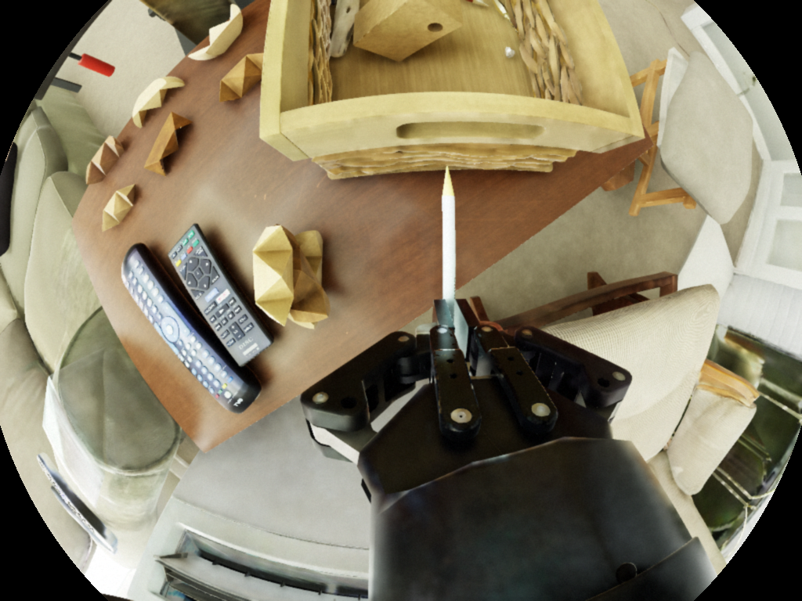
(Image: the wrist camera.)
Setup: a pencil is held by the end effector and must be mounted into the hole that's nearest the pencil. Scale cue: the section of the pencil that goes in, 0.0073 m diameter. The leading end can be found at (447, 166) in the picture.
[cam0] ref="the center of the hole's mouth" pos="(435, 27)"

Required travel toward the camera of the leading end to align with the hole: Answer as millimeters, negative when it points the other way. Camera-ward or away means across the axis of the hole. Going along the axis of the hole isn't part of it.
0.4
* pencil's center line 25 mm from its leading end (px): (448, 206)
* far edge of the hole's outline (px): (435, 31)
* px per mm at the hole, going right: 1.4
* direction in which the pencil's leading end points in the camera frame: [-0.02, -0.98, -0.20]
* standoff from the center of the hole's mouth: 110.7 mm
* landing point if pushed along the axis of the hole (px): (437, 27)
